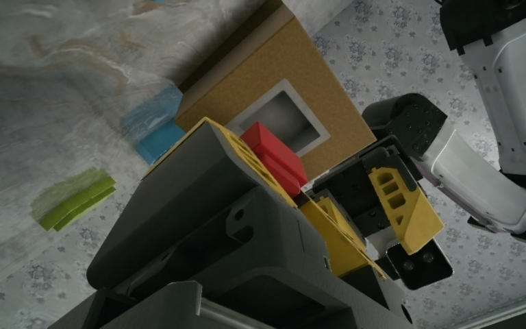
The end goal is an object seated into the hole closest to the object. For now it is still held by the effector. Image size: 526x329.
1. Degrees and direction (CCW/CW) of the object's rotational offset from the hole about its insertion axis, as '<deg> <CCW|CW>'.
5 CCW
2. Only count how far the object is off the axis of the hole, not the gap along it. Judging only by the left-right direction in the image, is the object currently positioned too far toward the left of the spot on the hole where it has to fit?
Yes
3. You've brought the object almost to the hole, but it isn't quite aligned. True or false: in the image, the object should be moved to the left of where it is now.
False
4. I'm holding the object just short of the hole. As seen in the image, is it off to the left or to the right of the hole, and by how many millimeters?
To the left, 12.3 mm
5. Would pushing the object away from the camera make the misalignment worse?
Yes
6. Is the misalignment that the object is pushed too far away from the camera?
Yes
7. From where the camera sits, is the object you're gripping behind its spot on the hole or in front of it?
Behind
